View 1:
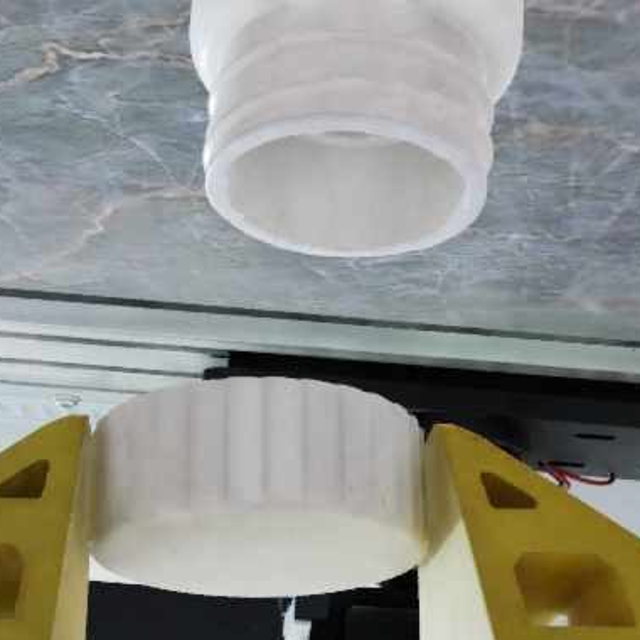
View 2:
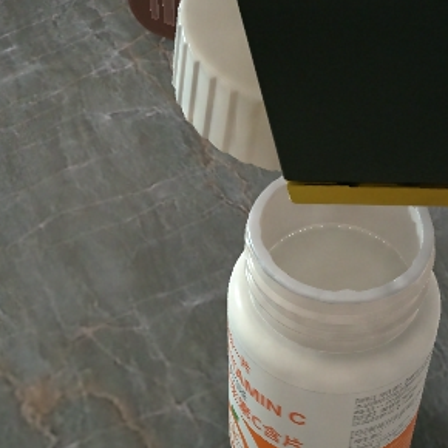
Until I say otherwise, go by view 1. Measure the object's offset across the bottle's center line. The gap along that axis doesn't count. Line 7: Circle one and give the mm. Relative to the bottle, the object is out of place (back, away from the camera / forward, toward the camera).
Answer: Back, away from the camera, 9 mm
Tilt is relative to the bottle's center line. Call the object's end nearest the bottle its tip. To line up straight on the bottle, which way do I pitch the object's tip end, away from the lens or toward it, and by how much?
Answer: Toward the lens, 5.1°
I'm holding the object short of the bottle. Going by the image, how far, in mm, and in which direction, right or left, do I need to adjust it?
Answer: 9 mm, right
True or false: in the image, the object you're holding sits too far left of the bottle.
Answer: True
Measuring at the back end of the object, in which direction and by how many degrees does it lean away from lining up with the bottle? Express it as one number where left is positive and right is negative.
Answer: -4.7°
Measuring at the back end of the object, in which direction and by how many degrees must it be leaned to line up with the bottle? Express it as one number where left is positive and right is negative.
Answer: +4.7°
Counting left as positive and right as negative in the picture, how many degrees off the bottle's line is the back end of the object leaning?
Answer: -4.7°
